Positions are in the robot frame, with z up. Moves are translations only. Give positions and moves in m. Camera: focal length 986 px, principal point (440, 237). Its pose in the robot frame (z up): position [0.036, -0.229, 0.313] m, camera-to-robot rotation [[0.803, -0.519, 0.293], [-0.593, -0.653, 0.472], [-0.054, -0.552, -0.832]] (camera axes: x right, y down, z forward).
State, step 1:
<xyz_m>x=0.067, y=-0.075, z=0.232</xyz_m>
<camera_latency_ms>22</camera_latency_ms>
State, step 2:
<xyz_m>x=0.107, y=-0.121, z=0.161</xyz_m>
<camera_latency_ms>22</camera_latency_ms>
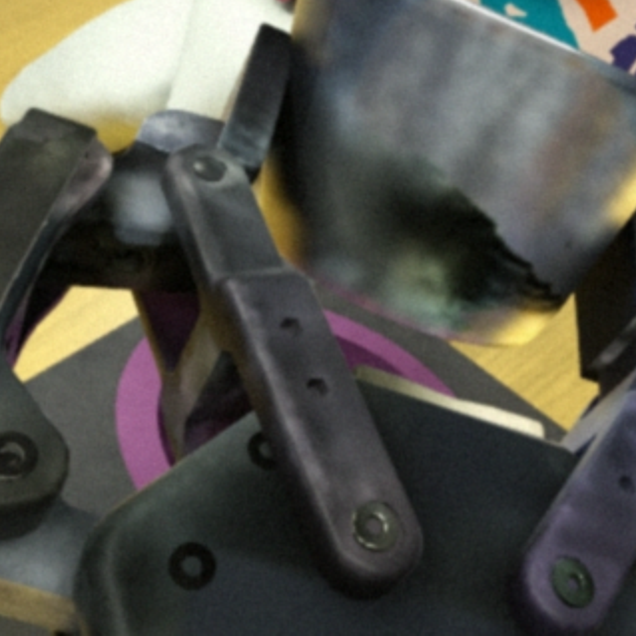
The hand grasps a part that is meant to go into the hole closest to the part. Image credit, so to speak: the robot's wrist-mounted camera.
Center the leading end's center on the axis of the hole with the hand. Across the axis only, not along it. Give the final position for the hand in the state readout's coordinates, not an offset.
x=0.108, y=-0.125, z=0.160

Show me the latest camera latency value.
22 ms

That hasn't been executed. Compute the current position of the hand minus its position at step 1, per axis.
x=0.040, y=-0.046, z=-0.071

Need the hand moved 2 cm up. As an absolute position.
x=0.107, y=-0.121, z=0.181
